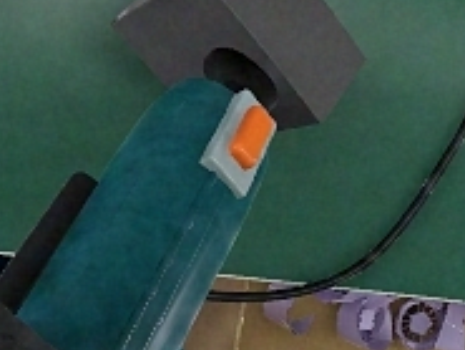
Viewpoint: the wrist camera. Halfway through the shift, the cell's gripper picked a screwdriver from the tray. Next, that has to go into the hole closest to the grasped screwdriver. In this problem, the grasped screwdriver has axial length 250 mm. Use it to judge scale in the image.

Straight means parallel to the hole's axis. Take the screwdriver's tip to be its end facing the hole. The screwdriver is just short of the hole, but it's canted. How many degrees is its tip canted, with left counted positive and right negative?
+6°

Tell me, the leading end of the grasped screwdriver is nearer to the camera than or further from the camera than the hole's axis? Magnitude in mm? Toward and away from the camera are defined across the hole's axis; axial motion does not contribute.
Nearer, 0.5 mm

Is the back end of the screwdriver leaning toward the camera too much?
Yes

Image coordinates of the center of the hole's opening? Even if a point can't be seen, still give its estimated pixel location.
(239, 82)

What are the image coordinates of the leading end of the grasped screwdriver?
(232, 91)

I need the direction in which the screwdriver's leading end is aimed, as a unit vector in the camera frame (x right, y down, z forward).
[0.42, -0.73, 0.53]

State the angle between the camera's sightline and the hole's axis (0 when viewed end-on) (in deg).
56°

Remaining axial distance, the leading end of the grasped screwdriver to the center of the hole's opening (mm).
4.9 mm

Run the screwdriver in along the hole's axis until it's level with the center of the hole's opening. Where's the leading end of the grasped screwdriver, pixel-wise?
(240, 81)

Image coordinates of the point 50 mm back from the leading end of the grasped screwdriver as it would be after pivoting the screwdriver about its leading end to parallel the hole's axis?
(140, 204)

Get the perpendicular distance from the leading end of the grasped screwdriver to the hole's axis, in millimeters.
0.5 mm
